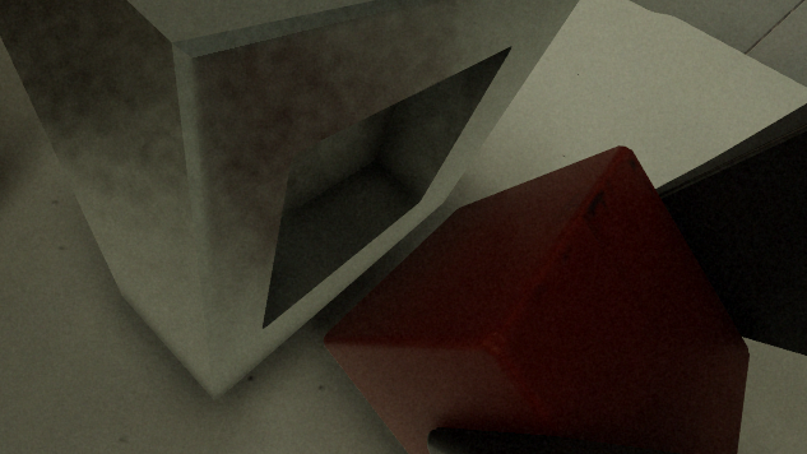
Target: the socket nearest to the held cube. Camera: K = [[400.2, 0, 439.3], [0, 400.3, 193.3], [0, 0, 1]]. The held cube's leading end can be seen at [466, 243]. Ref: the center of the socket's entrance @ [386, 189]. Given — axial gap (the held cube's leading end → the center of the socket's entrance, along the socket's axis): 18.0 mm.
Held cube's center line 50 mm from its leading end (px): [598, 436]
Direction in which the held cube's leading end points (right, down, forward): [-0.56, -0.82, -0.14]
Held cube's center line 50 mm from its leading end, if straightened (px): [685, 442]
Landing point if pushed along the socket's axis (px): [398, 181]
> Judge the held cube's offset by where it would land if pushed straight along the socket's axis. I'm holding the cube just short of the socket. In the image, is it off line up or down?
up
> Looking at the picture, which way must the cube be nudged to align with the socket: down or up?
Down
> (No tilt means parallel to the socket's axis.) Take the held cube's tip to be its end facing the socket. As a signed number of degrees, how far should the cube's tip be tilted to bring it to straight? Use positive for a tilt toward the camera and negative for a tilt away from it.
-18°
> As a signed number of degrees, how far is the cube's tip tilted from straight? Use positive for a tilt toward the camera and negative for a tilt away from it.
+18°
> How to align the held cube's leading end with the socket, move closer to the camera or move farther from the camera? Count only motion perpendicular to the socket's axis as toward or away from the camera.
Closer
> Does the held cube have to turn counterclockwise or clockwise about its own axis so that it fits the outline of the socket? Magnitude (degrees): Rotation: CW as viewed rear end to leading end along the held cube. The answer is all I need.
Clockwise, 4°
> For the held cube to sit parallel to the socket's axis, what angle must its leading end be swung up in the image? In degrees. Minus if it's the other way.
-13
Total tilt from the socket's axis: 22°
